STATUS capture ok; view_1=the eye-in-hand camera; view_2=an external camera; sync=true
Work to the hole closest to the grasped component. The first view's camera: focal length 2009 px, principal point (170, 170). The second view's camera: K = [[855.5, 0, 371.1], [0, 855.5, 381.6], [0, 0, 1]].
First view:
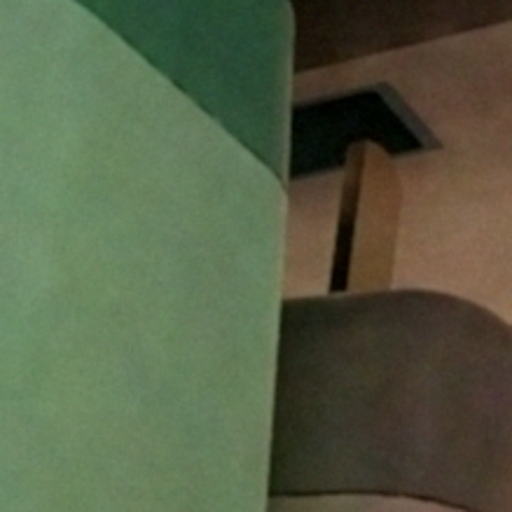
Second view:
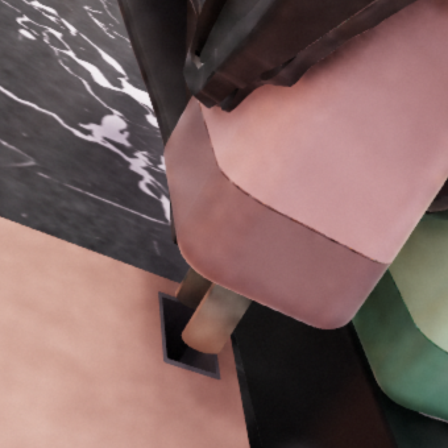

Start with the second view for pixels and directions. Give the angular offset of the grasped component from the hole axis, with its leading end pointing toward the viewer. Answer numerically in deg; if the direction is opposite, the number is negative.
6

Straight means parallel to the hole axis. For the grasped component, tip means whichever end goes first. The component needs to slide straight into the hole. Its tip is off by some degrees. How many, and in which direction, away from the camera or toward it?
6 degrees, toward the camera.

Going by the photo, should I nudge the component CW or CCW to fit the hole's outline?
Nudge it 2° CCW.

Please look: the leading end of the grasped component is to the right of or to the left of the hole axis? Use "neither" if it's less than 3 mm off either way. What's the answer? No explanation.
neither

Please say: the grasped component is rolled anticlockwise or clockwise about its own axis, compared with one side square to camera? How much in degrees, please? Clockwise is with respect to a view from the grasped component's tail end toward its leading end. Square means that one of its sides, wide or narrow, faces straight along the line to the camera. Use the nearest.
20 degrees anticlockwise

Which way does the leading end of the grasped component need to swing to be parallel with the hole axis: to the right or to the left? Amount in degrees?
1 degree right

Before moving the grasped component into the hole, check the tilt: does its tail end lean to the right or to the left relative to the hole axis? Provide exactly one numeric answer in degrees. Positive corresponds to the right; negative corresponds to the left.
1
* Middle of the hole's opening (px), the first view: (291, 143)
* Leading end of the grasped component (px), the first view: (290, 164)
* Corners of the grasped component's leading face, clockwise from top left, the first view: (176, 152), (369, 128), (406, 176), (218, 197)
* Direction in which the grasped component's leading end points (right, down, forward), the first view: [0.16, -0.86, 0.48]
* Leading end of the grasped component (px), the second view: (193, 326)
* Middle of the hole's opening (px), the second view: (188, 334)
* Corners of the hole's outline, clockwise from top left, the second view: (162, 296), (207, 312), (216, 374), (167, 358)
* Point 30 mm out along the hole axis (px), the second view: (281, 178)
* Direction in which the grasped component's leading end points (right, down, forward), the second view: [-0.55, 0.75, 0.37]
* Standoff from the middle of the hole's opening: 1.6 mm
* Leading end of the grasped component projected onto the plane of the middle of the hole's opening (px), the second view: (188, 334)
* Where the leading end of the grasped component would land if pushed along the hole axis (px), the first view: (291, 143)
